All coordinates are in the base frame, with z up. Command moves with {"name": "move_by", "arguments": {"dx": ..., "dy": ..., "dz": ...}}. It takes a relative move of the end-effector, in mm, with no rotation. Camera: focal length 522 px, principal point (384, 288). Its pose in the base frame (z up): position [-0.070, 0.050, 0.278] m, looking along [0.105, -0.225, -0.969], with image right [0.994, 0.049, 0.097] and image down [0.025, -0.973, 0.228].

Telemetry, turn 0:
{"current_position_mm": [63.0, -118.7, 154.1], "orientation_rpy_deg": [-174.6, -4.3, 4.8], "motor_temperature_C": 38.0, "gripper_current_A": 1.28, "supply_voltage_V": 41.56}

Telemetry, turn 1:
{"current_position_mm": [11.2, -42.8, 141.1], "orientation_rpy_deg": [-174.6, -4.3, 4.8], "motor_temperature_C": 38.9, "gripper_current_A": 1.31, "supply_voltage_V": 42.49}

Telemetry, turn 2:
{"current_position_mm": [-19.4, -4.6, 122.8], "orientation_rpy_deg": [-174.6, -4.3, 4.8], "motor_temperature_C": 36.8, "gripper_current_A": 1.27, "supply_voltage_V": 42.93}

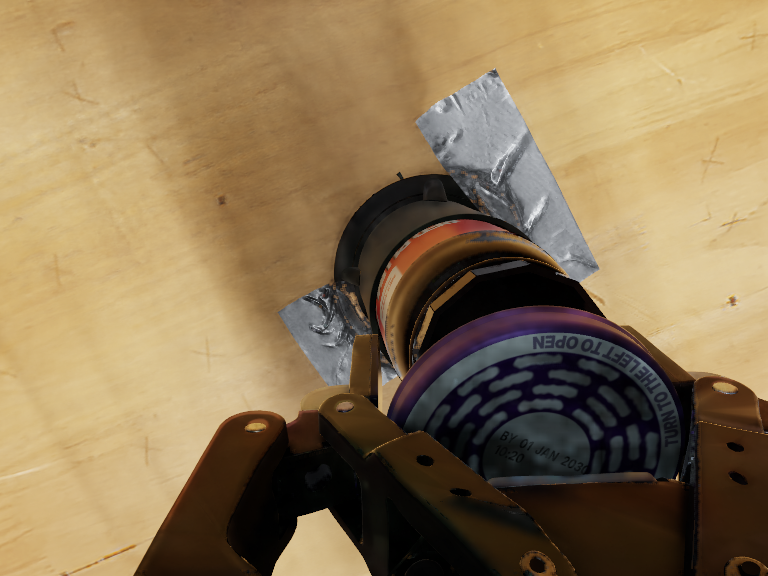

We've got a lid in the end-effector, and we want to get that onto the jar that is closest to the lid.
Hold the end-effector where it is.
{"name": "move_by", "arguments": {"dx": 0.0, "dy": 0.0, "dz": 0.0}}

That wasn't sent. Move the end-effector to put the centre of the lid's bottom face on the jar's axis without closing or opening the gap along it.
{"name": "move_by", "arguments": {"dx": 9.3, "dy": 4.6, "dz": 0.0}}
